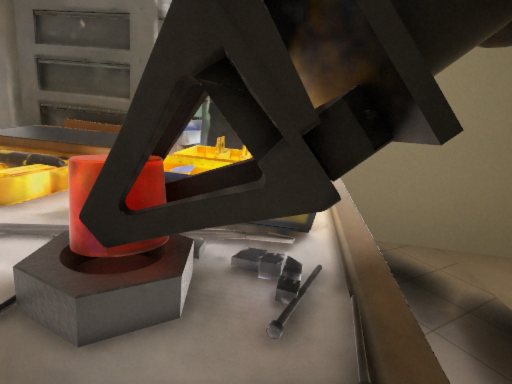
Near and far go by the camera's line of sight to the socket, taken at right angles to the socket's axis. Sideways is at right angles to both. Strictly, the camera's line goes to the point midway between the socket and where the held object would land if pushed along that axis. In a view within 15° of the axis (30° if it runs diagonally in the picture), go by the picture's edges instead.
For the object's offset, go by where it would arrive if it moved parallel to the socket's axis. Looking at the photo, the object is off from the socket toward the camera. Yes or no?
No
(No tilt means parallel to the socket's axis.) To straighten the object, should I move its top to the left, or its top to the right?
Top to the right
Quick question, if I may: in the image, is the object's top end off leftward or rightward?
It is off 2° leftward.
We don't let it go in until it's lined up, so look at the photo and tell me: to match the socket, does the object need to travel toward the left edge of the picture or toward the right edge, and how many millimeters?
Toward the left edge, 2.0 mm
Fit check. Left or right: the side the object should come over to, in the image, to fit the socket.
Left
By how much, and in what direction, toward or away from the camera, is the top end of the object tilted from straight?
5° away from the camera
